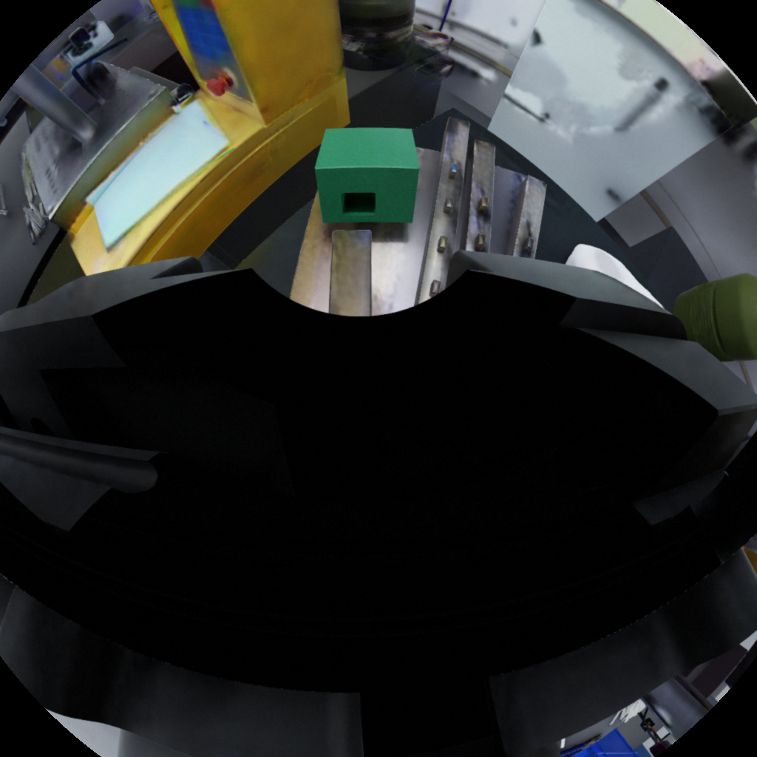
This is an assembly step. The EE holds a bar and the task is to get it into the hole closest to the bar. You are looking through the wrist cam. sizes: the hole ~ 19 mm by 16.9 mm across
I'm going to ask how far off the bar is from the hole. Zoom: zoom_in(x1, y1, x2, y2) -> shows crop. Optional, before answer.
zoom_in(240, 170, 450, 380)
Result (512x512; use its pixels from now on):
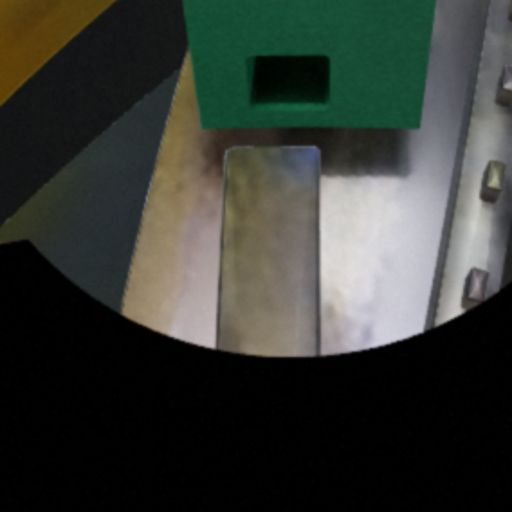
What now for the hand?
Swing the bar's back end 11° towards the camera, pivoting on its leading end. Shift the bar 1.9 mm right and 5.3 mm away from the camera. Then slide it straight in.
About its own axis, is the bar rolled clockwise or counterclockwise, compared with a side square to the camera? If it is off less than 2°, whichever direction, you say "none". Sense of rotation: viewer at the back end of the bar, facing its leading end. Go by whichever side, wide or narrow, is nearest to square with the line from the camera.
counterclockwise
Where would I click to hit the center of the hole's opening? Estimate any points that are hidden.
[288, 83]
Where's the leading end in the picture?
[274, 166]
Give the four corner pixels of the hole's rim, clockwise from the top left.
[244, 56], [330, 55], [329, 110], [249, 111]
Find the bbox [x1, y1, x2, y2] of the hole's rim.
[244, 55, 330, 111]
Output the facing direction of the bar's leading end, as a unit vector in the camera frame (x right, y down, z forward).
[-0.01, -0.98, 0.18]
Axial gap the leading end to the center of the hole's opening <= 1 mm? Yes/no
no
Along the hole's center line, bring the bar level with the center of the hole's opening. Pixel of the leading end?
[281, 65]
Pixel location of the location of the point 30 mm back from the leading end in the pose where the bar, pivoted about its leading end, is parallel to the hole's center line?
[267, 283]
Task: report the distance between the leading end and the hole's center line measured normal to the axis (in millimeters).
5.6 mm
